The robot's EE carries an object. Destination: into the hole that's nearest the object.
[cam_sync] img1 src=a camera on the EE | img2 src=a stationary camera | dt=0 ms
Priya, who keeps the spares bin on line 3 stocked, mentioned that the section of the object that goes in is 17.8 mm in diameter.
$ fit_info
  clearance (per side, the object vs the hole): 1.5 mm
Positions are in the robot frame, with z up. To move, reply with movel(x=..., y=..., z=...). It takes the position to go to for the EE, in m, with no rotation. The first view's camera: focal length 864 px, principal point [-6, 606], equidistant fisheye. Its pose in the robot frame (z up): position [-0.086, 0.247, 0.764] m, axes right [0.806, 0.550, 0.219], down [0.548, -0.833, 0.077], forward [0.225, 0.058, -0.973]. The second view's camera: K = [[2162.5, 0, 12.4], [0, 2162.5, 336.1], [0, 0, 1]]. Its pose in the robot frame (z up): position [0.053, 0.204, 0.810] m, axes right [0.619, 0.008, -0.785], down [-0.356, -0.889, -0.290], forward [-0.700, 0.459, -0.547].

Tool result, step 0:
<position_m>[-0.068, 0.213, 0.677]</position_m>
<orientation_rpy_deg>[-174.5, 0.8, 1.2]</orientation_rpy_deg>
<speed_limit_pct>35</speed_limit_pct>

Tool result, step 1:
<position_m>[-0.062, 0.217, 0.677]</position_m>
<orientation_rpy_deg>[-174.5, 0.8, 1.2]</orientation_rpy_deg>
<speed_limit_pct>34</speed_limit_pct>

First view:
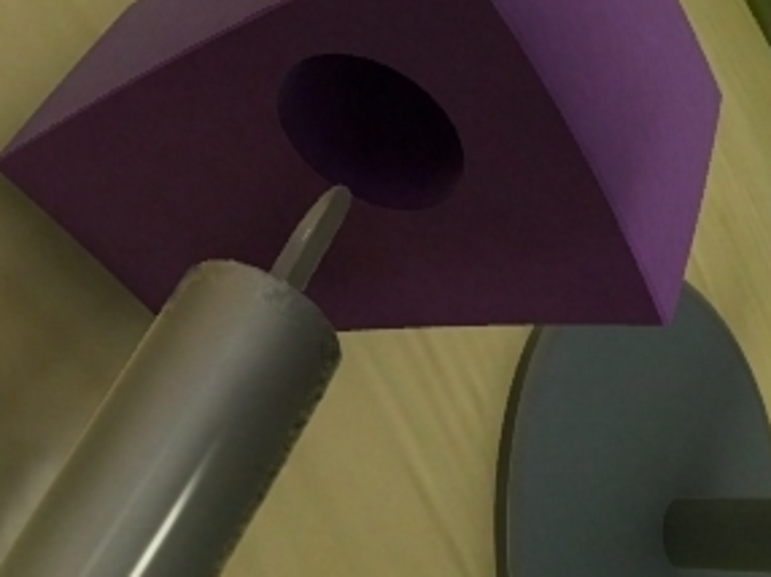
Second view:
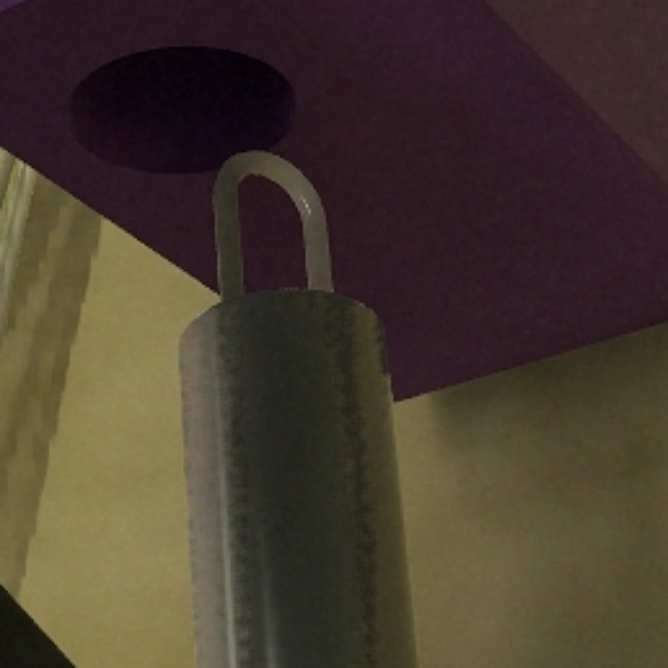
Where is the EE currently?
[-0.062, 0.217, 0.677]
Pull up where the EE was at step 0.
[-0.068, 0.213, 0.677]
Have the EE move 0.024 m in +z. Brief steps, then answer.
Now at [-0.062, 0.217, 0.677]
Move by [0.000, 0.000, 0.024]
x: -0.062 + 0.000 = -0.062
y: 0.217 + 0.000 = 0.217
z: 0.677 + 0.024 = 0.701
Answer: movel(x=-0.062, y=0.217, z=0.701)
